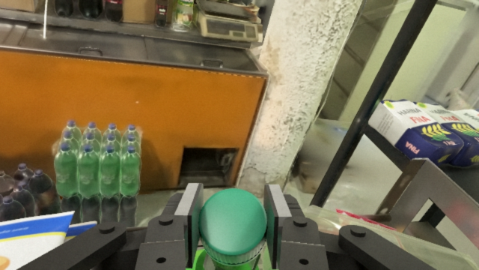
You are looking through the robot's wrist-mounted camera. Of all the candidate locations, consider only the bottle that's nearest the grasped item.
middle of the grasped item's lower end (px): [233, 231]
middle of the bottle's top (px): [234, 251]
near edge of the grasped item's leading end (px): [224, 264]
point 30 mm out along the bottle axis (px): [250, 208]
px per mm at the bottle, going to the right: 2.1
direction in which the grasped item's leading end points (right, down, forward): [0.01, 0.57, 0.82]
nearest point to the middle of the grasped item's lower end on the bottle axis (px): [238, 240]
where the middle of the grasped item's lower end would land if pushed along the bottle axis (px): [230, 242]

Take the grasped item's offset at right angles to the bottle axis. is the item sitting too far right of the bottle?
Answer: no

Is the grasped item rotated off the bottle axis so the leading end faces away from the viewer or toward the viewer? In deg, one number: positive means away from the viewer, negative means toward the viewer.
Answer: 25

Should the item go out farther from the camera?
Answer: No

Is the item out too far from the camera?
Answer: Yes

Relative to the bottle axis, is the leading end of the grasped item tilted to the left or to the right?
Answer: right

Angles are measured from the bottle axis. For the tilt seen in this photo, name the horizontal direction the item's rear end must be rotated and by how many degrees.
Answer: Right, 7°
